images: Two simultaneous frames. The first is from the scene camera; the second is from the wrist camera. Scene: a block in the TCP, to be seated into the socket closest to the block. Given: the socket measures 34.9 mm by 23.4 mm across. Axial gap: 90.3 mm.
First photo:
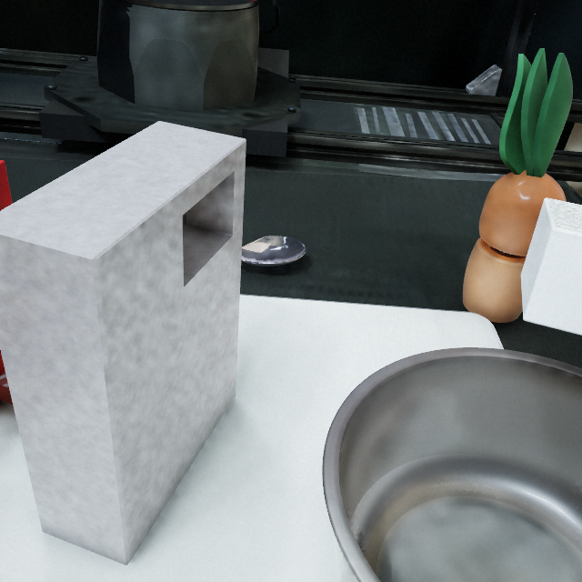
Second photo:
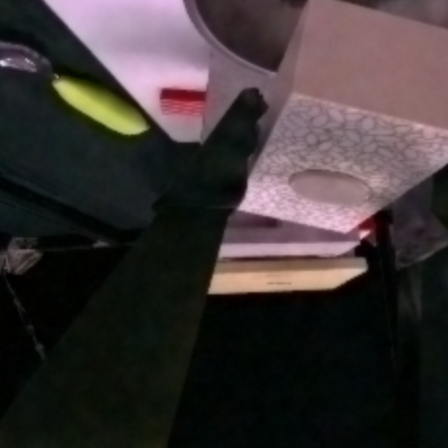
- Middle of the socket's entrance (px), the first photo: [210, 226]
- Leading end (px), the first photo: [534, 254]
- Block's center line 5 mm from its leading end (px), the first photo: [555, 259]
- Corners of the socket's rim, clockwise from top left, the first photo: [182, 215], [234, 170], [232, 235], [183, 287]
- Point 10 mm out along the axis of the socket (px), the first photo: [240, 234]
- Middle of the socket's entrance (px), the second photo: [248, 201]
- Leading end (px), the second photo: [296, 182]
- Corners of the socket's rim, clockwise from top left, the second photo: [214, 177], [282, 178], [282, 227], [210, 227]
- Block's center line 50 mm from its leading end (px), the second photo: [344, 109]
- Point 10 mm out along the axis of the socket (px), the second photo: [250, 196]
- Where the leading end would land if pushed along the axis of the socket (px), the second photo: [258, 241]
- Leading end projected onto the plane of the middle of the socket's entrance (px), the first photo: [202, 179]

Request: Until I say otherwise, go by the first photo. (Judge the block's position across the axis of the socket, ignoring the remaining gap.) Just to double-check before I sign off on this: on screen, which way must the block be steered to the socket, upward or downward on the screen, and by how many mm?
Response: Downward, 13 mm

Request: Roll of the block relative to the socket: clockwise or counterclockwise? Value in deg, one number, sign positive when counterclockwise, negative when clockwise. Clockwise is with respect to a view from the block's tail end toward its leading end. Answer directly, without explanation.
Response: -11

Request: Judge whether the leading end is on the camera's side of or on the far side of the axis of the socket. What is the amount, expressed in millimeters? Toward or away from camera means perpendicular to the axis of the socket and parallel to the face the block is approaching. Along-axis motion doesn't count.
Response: Camera's side, 13 mm

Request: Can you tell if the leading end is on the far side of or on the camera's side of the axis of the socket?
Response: Camera's side

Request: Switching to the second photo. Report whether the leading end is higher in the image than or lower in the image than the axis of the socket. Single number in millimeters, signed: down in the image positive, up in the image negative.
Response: 17

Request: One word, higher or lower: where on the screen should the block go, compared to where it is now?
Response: higher
